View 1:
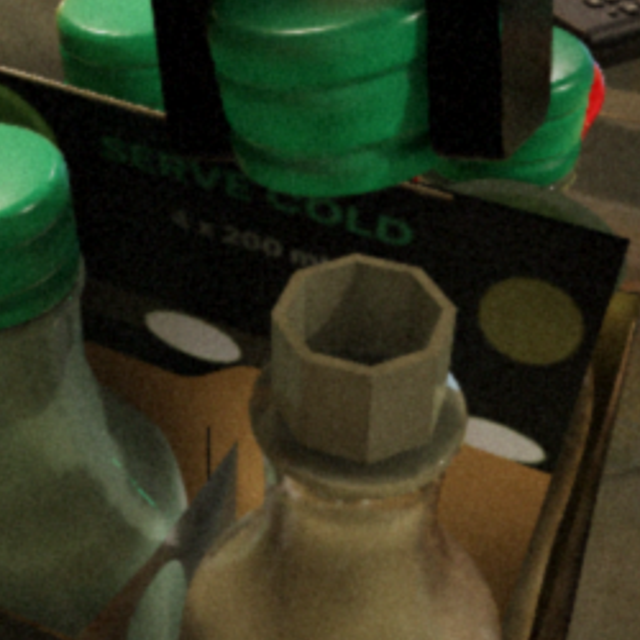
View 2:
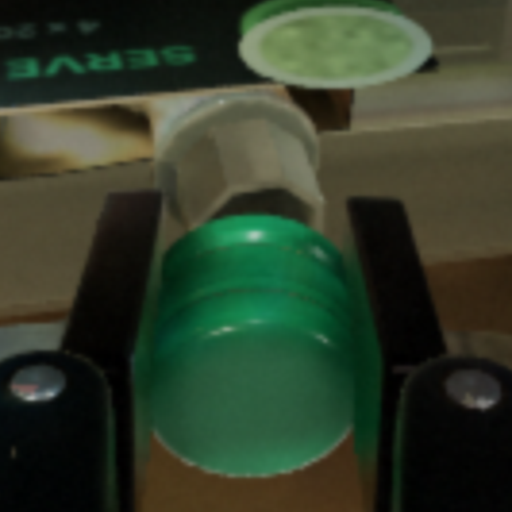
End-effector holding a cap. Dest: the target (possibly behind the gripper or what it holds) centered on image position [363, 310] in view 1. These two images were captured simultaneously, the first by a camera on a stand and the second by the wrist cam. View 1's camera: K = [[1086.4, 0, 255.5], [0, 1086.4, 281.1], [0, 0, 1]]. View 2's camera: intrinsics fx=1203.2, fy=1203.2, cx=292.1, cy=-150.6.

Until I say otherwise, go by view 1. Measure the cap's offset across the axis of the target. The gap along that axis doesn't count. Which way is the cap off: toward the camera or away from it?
Away from the camera, 9 mm.
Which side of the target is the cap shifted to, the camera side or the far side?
The far side, 9 mm.
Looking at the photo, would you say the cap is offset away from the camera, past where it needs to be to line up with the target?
Yes
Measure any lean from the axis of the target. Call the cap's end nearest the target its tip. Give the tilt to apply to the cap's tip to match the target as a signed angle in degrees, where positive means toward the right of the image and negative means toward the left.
-12°
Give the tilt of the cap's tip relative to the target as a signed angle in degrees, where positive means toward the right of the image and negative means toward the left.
+12°
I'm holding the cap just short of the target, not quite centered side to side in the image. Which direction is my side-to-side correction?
Rightward.
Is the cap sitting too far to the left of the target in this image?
Yes
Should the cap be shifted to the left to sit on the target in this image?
No
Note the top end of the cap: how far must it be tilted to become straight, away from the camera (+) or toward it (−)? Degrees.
-3°
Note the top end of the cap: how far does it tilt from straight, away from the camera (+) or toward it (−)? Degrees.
3°
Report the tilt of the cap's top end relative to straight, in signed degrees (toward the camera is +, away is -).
-3°
